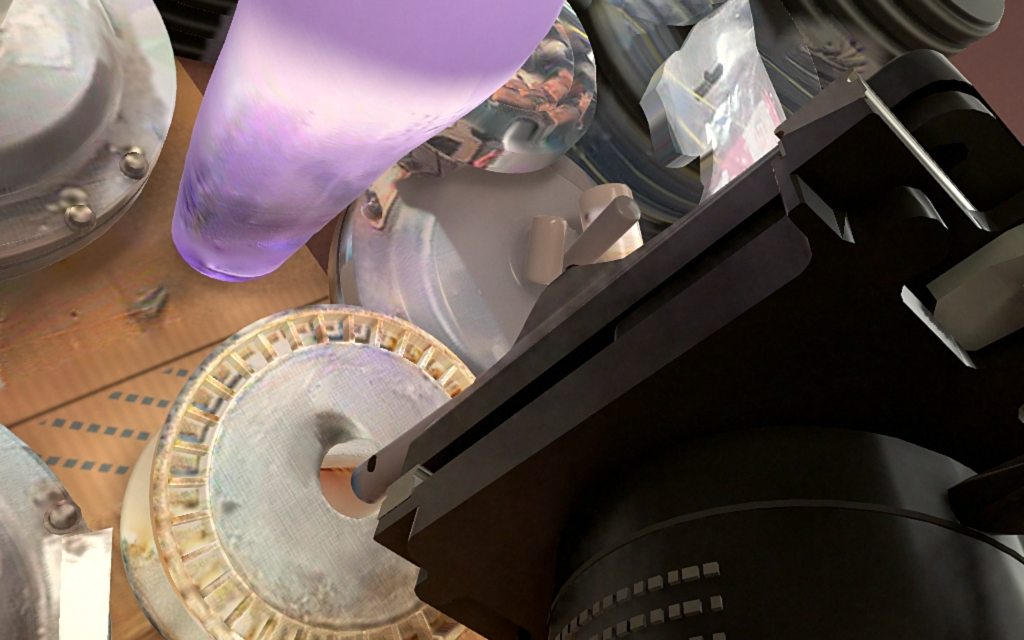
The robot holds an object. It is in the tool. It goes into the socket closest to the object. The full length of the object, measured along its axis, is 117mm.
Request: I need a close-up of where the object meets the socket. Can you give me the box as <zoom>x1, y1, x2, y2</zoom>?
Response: <zoom>300, 410, 480, 590</zoom>
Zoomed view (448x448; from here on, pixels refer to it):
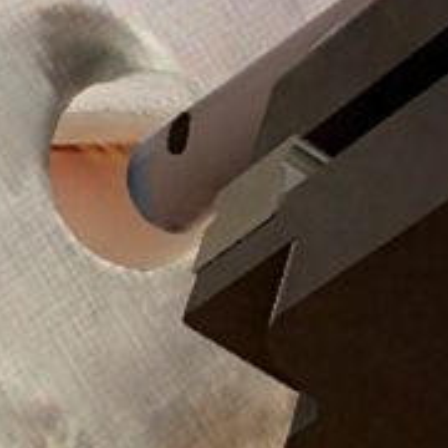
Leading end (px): (171, 184)
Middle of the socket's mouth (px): (146, 167)
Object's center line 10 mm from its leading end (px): (209, 158)
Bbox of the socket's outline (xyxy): [48, 69, 239, 270]
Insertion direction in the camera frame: [-0.53, 0.35, 0.77]
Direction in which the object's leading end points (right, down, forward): [-0.62, 0.48, 0.61]
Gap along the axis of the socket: 3.2 mm
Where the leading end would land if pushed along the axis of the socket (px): (162, 189)
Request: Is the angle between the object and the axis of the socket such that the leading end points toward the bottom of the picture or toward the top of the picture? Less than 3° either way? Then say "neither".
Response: Down
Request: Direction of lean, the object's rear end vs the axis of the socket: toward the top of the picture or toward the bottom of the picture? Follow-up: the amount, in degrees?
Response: 5.4° up
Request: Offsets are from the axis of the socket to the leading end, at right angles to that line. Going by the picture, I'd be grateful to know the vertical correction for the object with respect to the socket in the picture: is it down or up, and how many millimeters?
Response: Up, 3.6 mm
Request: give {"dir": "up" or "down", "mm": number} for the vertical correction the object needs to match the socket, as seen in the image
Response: {"dir": "up", "mm": 3.6}
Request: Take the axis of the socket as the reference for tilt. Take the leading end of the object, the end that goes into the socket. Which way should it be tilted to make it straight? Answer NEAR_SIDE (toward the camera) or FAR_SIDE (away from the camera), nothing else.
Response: FAR_SIDE
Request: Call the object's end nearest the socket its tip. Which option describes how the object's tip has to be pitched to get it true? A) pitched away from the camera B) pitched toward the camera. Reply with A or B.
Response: A
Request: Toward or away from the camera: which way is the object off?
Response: Away from the camera
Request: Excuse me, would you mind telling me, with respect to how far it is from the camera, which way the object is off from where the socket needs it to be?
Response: Too far from the camera
